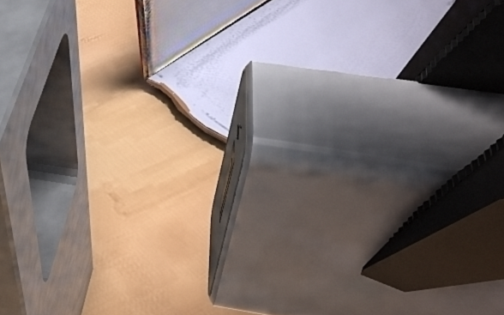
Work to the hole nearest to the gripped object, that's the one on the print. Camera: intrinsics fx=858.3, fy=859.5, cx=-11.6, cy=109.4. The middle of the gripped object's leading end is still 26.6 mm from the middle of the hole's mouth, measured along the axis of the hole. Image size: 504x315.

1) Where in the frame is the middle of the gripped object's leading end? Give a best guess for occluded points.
(225,184)
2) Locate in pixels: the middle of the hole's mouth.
(55,162)
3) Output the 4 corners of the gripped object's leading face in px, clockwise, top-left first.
(245,50), (245,147), (205,314), (209,211)
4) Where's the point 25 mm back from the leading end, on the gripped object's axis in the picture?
(394,209)
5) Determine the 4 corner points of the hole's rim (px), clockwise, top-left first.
(67,22), (79,176), (44,291), (23,142)
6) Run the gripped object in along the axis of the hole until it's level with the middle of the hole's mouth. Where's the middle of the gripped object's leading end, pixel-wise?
(59,159)
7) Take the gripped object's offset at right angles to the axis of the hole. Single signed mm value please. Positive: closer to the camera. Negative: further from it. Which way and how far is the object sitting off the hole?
-3.1
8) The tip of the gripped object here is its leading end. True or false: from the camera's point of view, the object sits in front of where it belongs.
False
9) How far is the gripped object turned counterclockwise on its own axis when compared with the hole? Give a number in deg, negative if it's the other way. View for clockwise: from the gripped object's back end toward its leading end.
-8
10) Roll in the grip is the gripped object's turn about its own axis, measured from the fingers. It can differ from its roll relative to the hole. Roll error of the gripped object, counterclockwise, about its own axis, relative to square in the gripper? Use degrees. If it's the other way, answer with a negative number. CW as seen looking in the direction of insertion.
-8
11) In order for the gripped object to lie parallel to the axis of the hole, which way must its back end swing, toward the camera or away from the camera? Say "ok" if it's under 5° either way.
Toward
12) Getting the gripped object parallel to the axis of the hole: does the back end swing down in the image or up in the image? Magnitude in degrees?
0°
